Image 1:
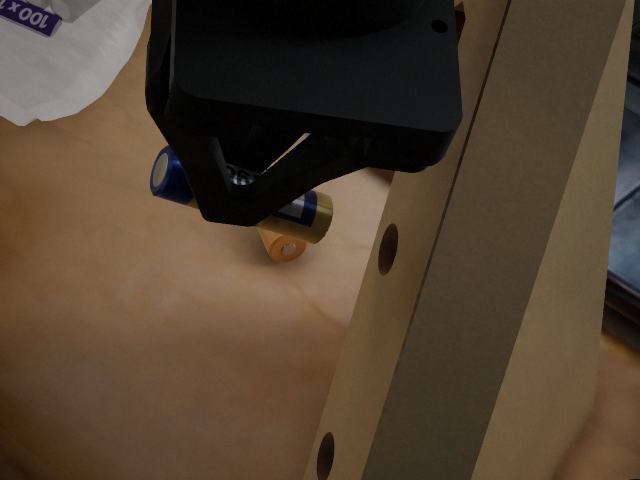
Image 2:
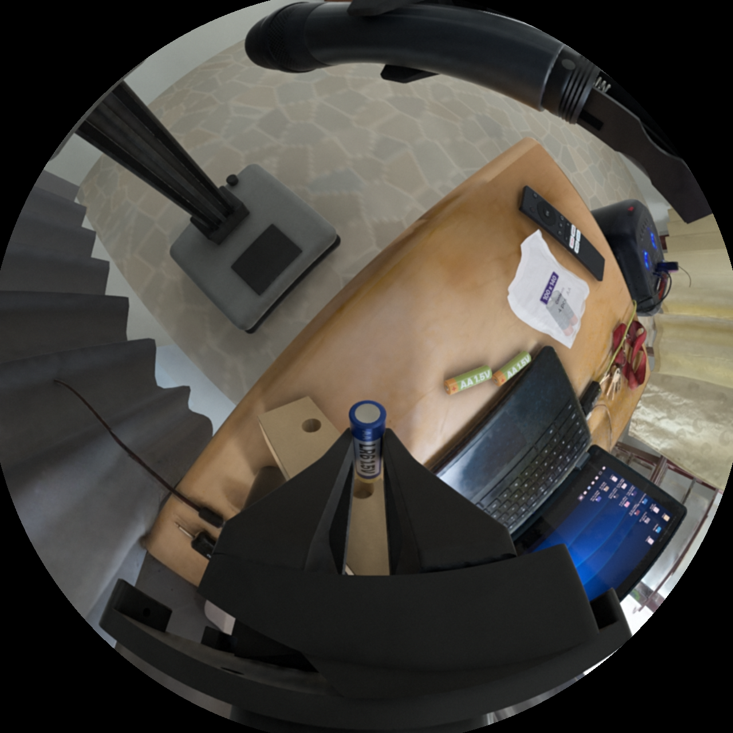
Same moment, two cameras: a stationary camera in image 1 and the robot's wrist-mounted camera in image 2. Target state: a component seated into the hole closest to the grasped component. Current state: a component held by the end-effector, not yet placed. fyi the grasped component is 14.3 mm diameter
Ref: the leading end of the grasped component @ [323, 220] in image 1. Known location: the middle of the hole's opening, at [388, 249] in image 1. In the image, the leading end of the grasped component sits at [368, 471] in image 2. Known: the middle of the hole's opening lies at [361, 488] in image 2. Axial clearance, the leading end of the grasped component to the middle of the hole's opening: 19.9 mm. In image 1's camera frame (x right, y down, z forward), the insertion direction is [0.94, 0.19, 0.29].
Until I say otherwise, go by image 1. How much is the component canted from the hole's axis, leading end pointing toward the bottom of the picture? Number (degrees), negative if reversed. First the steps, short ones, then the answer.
Leading end at [323, 220]
50 mm back along its center line: [161, 170]
If it were straight, that would be at [151, 184]
The difference has a component of 16.2 px toward the top of the picture
At about 3.7 px/mm, that's 16.2 / 3.7 = 4.4 mm
Its rear end leans asin(4.4 / 50) = 5° that way, so its leading end points toward the bottom of the picture
Answer: 5
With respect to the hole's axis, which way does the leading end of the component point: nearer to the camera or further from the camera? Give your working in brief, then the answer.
If it were straight, the component would be seen about 73° from end-on
It's seen about 66° from end-on
Its rear end leans 73 - 66 = 7° nearer to the camera, so its leading end points further from the camera
Answer: further
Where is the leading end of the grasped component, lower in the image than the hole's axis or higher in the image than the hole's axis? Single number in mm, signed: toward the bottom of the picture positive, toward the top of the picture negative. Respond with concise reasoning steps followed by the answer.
Leading end at [323, 220], hole at [388, 249]
Gap along the axis ≈ 19.9 mm
Pushed straight in, it lands at [390, 233]
Its miss has a component of 15.6 px toward the top of the picture
Scale that way ≈ 3.54 px/mm
Offset = 15.6 / 3.54 = 4.4 mm
Answer: -4.4
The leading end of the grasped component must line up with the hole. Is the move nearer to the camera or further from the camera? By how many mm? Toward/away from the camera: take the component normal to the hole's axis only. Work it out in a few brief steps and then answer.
Image 1: leading end at [323, 220], hole at [388, 249]
Image 2: leading end at [368, 471], hole at [361, 488]
Let g be the gap along the axis, d the offset away from image 1's camera, and s the offset downward in image 1
s ≈ -4.4 mm
In image 1 it looks 19.2 mm out along the axis: 0.95 g + 0.32 d = 19.2
In image 2 it looks 4.0 mm across the axis (right is positive): 0.65 d - 0.76 s = 4.0
Solving: g = 19.9 mm, d = 1.0 mm
Answer: nearer, 1.0 mm
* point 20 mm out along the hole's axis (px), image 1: [321, 235]
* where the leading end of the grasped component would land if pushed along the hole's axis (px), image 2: [368, 490]
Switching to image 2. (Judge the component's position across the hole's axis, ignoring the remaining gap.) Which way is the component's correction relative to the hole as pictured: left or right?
Left
